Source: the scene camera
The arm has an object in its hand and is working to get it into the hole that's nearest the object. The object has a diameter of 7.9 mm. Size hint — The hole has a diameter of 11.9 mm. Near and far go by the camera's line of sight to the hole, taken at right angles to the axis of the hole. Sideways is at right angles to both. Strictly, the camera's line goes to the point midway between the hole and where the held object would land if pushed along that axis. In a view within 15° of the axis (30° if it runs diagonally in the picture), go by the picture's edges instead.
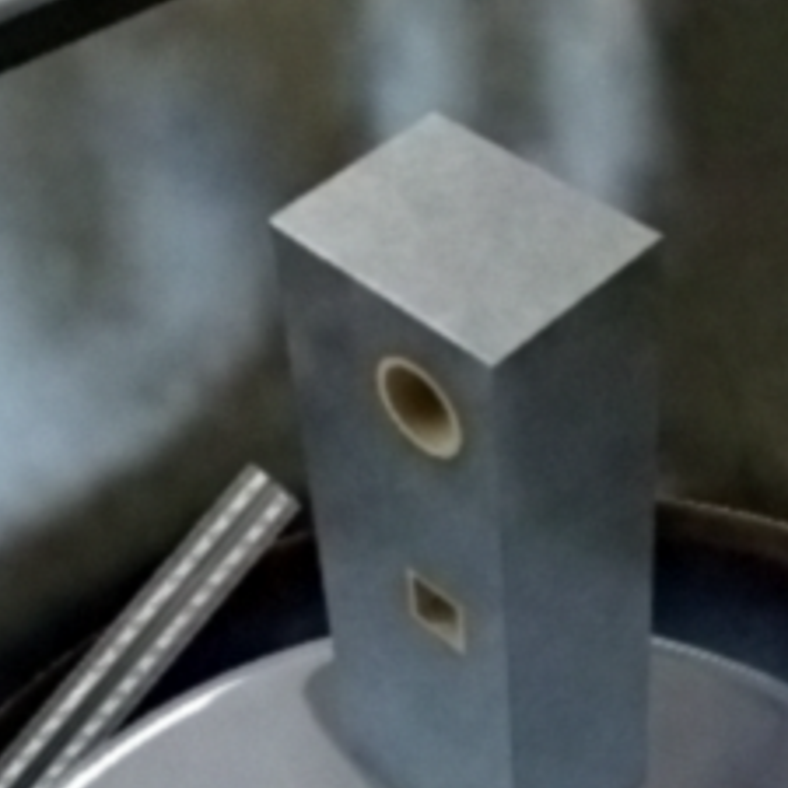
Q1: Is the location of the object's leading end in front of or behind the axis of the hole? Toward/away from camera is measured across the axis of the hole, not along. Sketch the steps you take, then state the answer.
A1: Leading end at (275,484), hole at (418,407)
Gap along the axis ≈ 18.0 mm
Pushed straight in, it lands at (383,403)
Its miss has a component of 25.0 px away from the viewer
Scale that way ≈ 3.71 px/mm
Offset = 25.0 / 3.71 = 6.7 mm
Final answer: behind

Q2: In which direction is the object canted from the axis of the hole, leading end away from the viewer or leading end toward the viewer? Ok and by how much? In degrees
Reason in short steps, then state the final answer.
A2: If it were straight, the object would be seen about 68° from end-on
It's seen about 85° from end-on
Its rear end leans 85 - 68 = 17° away from the viewer, so its leading end points toward the viewer
Final answer: toward, 17 degrees
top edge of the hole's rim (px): (388,367)
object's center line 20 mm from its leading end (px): (164,616)
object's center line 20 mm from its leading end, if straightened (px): (143,582)
